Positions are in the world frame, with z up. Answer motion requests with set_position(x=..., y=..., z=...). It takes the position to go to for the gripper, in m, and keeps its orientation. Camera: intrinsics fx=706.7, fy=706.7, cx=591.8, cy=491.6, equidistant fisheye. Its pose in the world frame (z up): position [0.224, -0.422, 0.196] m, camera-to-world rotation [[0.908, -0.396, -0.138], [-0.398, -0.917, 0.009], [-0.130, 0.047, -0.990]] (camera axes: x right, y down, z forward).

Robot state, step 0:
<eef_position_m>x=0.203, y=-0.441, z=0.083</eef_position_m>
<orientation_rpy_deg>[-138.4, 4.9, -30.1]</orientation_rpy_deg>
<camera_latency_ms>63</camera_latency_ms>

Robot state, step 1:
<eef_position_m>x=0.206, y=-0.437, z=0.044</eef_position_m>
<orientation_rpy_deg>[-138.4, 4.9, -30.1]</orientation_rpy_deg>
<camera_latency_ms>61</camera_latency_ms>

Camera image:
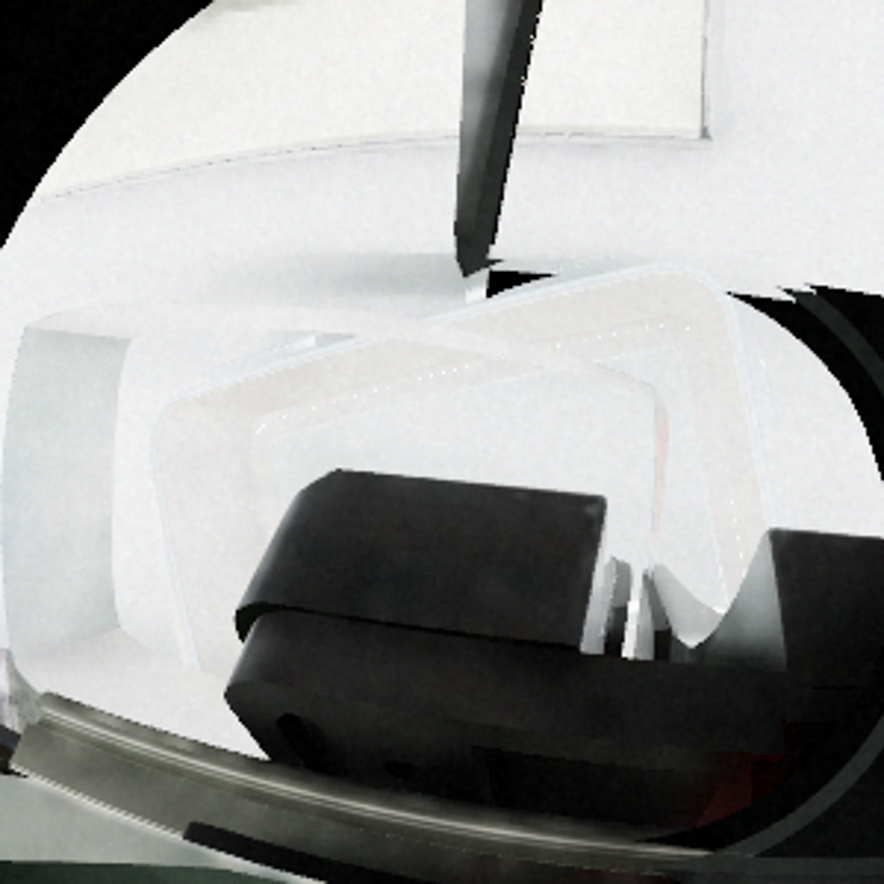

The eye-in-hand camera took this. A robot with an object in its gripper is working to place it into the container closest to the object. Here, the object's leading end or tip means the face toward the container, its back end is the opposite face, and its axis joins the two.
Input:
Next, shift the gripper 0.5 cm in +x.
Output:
set_position(x=0.211, y=-0.437, z=0.044)

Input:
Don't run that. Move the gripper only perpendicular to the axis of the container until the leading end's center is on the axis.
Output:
set_position(x=0.230, y=-0.448, z=0.044)
